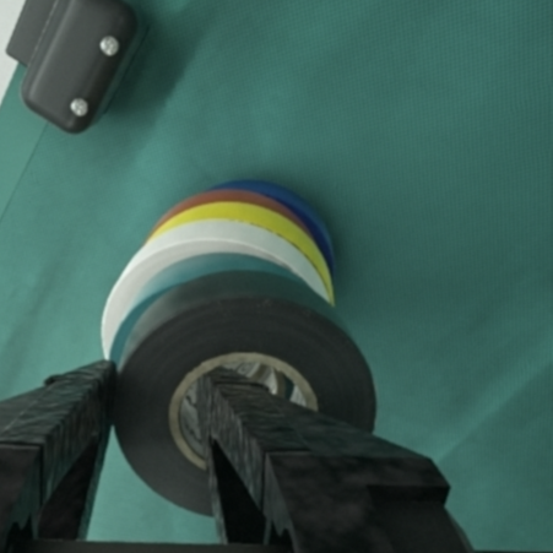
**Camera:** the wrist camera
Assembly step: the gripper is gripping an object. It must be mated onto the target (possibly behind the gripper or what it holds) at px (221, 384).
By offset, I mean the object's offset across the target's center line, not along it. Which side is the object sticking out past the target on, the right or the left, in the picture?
right
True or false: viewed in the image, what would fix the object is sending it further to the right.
False
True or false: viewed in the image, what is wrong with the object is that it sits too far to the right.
True
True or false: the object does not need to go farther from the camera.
False
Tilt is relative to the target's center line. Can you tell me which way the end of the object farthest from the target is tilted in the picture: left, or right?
Right
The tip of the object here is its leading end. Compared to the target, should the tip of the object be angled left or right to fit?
Right.
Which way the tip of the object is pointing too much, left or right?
It points too much to the left.
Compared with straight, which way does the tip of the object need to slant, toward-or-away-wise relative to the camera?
Toward the camera
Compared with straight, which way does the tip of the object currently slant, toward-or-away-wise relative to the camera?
Away from the camera
